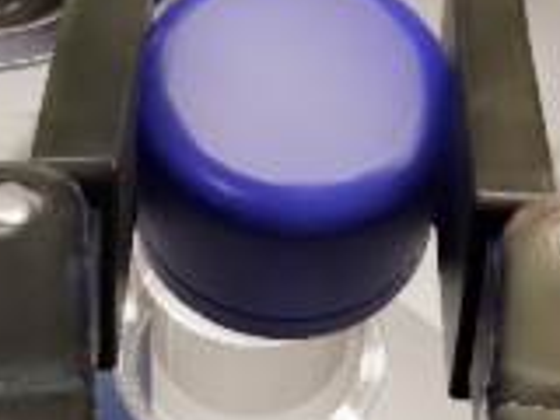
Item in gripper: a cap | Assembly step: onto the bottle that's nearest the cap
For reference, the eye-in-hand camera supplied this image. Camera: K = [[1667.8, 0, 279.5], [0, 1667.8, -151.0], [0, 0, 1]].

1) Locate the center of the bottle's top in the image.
[256, 236]
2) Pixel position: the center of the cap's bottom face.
[283, 202]
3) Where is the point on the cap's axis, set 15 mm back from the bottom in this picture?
[290, 118]
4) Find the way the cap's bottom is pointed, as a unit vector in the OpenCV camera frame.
[-0.05, 0.68, 0.73]
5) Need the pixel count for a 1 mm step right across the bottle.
9.7
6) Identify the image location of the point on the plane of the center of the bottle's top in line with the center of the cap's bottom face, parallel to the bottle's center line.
[280, 240]
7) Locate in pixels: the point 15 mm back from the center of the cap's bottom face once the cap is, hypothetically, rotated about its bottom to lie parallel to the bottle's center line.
[289, 107]
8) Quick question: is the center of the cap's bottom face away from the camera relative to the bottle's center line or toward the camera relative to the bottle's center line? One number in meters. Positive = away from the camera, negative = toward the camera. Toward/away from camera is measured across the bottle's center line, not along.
-0.0002
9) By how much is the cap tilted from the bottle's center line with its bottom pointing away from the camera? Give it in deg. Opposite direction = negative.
4
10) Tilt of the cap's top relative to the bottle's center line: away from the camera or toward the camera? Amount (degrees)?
Toward, 4°
